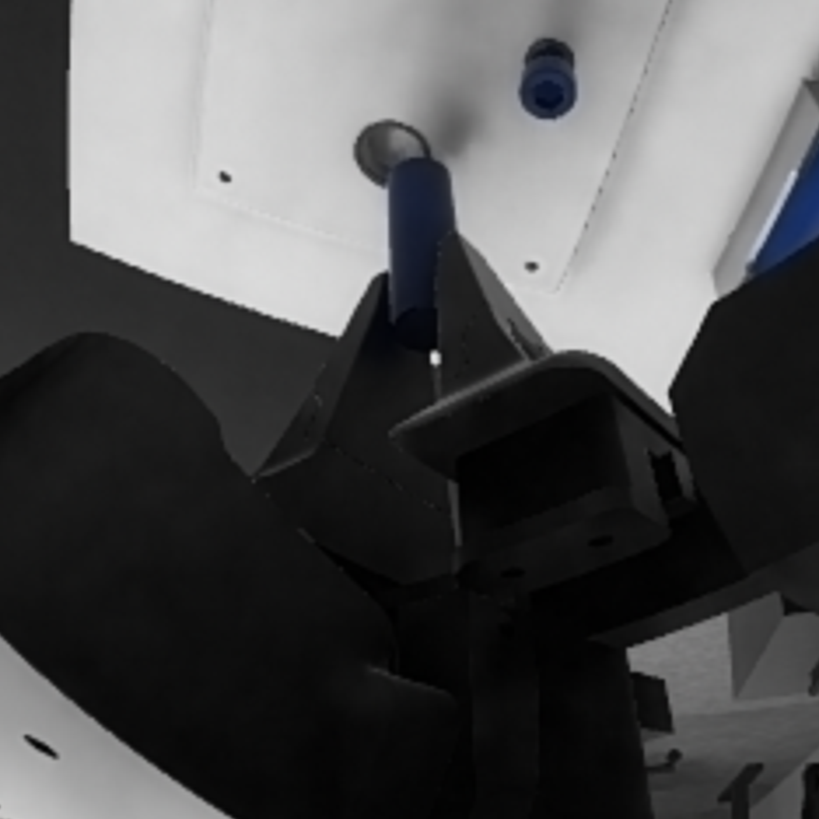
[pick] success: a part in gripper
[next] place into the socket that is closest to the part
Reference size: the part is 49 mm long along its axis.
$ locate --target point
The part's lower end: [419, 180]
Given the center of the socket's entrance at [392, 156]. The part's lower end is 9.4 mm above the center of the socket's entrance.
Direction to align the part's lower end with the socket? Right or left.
Left

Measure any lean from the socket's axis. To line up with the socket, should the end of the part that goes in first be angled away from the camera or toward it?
away

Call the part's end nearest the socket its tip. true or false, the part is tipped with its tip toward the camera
true

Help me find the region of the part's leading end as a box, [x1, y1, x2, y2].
[387, 155, 450, 203]

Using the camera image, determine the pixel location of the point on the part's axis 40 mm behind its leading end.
[428, 298]

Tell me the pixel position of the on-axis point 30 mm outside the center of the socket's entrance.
[367, 220]

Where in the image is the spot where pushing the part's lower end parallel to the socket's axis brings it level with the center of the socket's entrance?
[424, 161]
